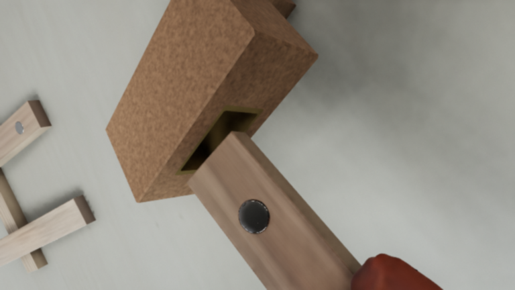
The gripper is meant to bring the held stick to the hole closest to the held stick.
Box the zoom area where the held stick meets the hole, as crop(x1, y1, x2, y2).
crop(140, 20, 410, 290)
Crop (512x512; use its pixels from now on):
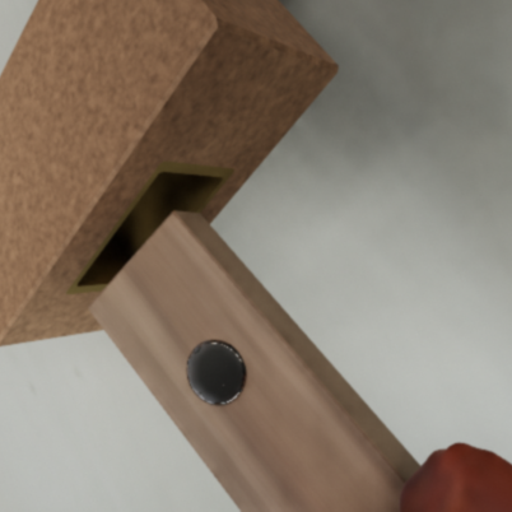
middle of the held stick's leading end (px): (142, 258)
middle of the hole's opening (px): (149, 232)
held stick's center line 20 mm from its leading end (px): (242, 380)
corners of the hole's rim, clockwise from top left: (160, 171), (224, 177), (140, 280), (75, 286)
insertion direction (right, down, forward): [-0.51, -0.75, 0.42]
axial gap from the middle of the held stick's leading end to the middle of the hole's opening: 4.0 mm
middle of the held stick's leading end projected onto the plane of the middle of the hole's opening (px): (129, 235)
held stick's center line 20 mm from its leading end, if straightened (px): (221, 391)

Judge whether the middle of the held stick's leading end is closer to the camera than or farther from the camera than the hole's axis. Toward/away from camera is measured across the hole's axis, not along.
closer

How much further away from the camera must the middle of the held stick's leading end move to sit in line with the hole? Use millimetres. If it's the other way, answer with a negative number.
2.1

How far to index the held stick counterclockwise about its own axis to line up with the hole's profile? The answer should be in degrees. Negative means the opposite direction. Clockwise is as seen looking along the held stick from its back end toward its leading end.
13

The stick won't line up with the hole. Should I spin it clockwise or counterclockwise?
Spin it 13° counterclockwise.

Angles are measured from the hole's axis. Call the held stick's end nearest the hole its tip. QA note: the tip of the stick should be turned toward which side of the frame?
Right

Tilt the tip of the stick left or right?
Right

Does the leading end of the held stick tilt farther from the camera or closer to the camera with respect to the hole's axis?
closer

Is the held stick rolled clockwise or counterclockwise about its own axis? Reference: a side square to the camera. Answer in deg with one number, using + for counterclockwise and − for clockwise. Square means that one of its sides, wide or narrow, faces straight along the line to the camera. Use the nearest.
25
